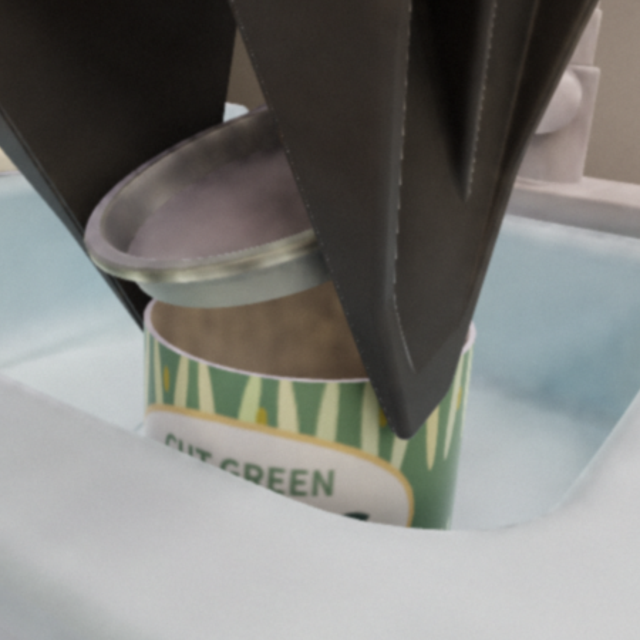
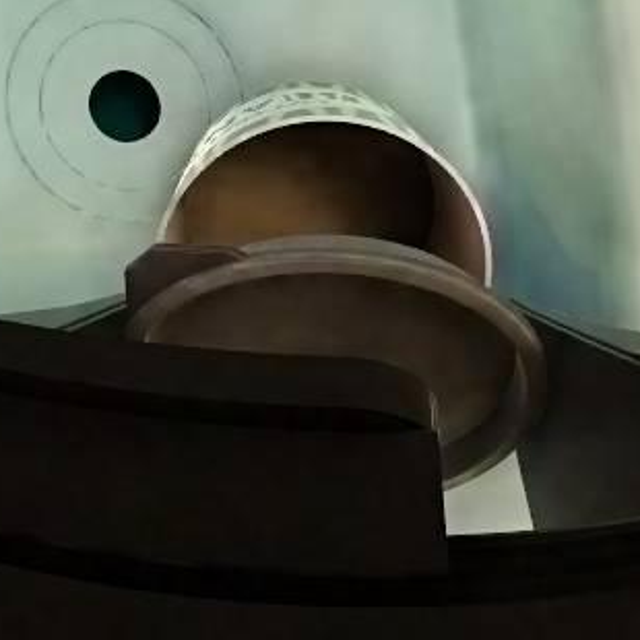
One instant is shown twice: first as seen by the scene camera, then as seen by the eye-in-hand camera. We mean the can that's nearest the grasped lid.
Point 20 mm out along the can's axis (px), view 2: (332, 319)
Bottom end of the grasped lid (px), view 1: (290, 210)
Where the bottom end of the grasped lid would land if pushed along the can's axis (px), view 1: (284, 322)
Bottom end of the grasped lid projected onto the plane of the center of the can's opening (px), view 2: (323, 315)
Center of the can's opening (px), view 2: (324, 278)
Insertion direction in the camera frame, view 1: [-0.09, 0.96, 0.27]
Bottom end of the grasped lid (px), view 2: (331, 363)
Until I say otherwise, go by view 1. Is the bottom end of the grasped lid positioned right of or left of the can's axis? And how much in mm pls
Left, 5.4 mm
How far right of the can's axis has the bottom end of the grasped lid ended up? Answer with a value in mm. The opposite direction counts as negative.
-5.4
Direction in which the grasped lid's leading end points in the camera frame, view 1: [0.26, 0.83, 0.50]
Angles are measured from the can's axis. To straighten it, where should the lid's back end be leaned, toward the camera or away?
It should be leaned away from the camera.
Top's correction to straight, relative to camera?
14° away from the camera.
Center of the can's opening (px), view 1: (314, 313)
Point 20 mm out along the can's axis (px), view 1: (320, 210)
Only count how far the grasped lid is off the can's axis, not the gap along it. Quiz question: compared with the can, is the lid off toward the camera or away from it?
Toward it
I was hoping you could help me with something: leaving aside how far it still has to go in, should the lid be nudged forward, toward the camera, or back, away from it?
back
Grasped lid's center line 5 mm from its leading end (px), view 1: (281, 184)
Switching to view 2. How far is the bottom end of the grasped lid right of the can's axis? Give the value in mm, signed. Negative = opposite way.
-1.5
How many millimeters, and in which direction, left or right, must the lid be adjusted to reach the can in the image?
1.5 mm, right
